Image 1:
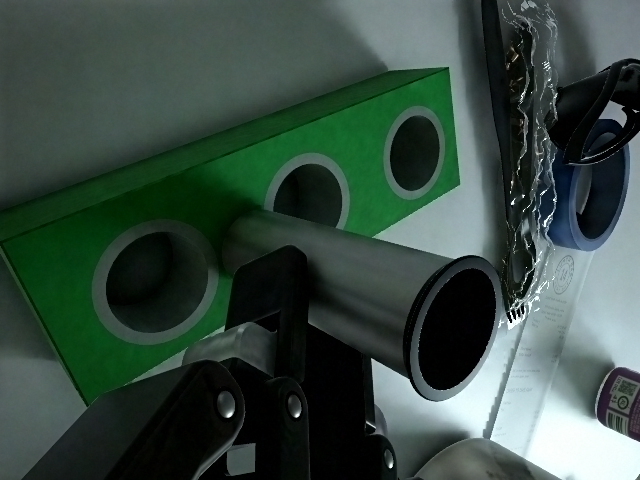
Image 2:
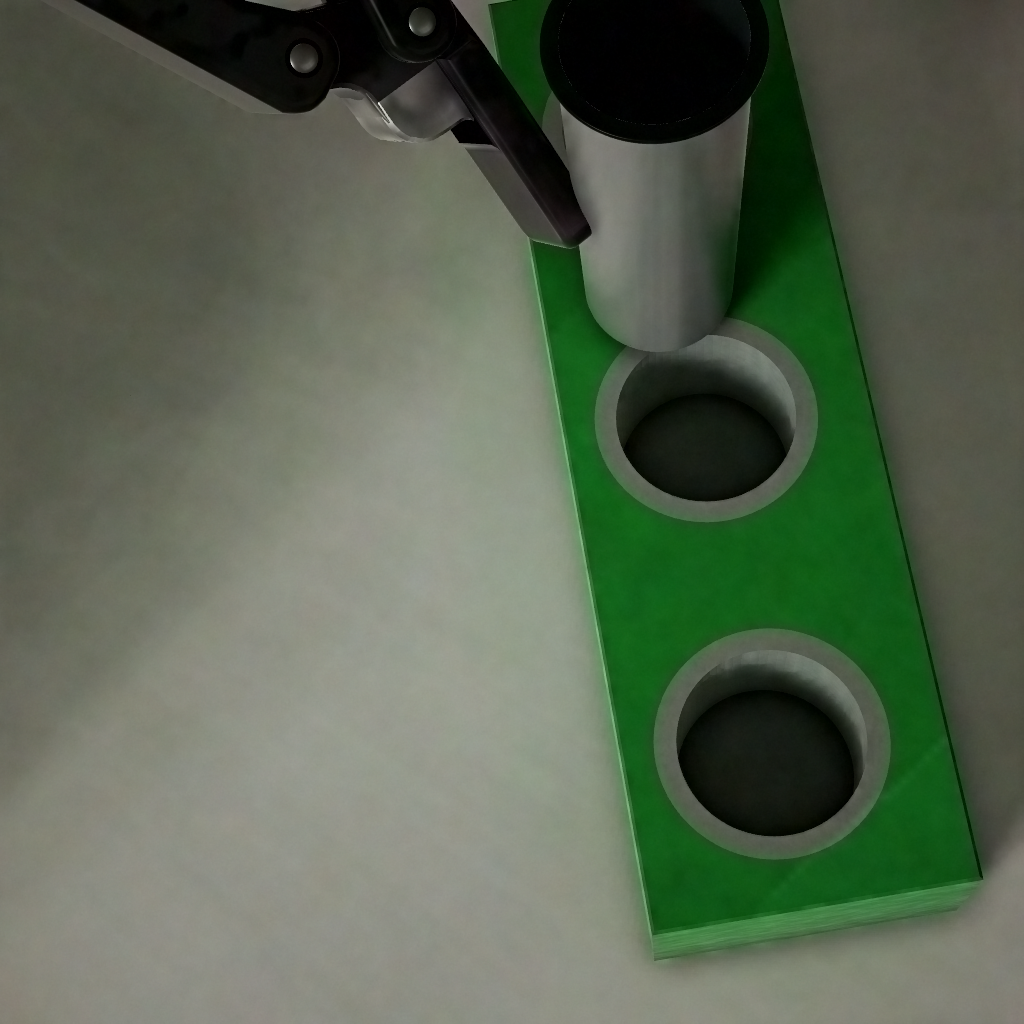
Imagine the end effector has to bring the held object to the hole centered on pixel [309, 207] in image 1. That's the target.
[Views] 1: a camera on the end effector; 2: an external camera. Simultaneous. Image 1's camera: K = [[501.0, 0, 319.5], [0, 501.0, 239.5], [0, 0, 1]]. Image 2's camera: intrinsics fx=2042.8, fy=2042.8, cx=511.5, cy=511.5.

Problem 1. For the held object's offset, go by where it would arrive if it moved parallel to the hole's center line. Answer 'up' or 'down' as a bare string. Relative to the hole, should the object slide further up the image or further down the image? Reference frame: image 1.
up
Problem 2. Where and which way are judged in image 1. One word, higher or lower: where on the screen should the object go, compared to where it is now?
higher
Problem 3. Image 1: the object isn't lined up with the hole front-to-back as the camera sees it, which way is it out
forward, toward the camera
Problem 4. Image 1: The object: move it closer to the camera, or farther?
Farther
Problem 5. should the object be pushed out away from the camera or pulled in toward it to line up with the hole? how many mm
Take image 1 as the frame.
pushed out away from the camera, 18.0 mm
